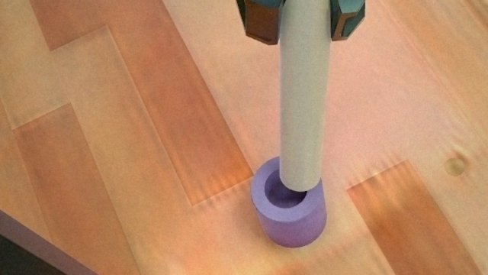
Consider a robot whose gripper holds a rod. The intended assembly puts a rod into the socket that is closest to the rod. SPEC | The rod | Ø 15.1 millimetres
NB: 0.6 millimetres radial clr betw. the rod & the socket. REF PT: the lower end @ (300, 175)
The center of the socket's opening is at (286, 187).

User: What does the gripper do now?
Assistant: Swing the rod's top 9° left and 11° toward the camera, pivoting on its lower end. Move the rod 6.2 mm left and 1.8 mm toward the camera. Then slide it straight in.

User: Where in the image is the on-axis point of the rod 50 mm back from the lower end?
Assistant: (303, 82)

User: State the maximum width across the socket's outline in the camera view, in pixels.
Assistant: 44 px

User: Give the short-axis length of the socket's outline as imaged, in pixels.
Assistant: 40 px

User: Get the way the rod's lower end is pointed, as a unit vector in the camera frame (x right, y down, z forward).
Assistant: [0.04, 0.63, 0.78]

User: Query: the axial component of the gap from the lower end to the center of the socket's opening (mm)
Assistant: 4.3 mm

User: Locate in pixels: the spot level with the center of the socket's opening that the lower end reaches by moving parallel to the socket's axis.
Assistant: (301, 179)

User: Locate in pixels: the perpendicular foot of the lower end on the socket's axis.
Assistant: (284, 183)
